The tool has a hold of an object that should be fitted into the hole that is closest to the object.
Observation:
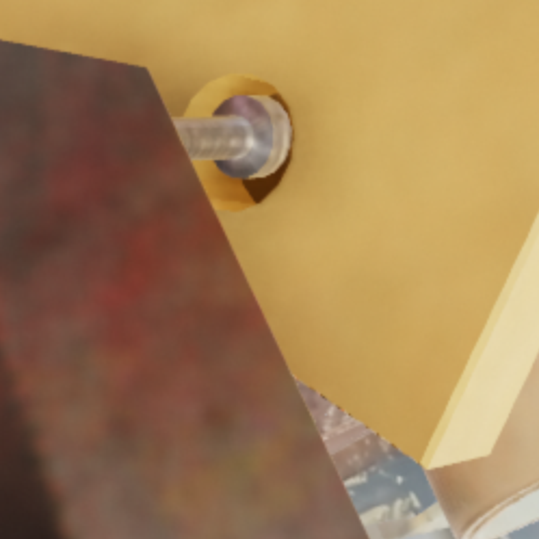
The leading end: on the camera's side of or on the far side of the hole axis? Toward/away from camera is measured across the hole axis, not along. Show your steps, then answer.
Leading end at (264,135), hole at (234,142)
Gap along the axis ≈ 6.2 mm
Pushed straight in, it lands at (297,142)
Its miss has a component of 61.5 px towards the camera
Scale that way ≈ 9.5 px/mm
Offset = 61.5 / 9.5 = 6.5 mm
=> camera's side
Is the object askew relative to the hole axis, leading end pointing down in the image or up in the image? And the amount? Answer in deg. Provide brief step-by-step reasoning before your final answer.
Leading end at (264,135)
10 mm back along its center line: (195,138)
If it were straight, that would be at (205,124)
The difference has a component of 16.0 px down in the image
At about 12.32 px/mm, that's 16.0 / 12.32 = 1.3 mm
Its tail end leans asin(1.3 / 10) = 7° that way, so its leading end points up in the image
=> 7 degrees up
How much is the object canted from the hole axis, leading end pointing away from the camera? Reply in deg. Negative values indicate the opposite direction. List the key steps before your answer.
Leading end at (264,135)
10 mm back along its center line: (195,138)
If it were straight, that would be at (205,124)
The difference has a component of 7.8 px away from the camera
At about 10.37 px/mm, that's 7.8 / 10.37 = 0.8 mm
Its tail end leans asin(0.8 / 10) = 5° that way, so its leading end points towards the camera
=> -5
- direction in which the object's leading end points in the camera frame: [0.62, 0.10, 0.78]
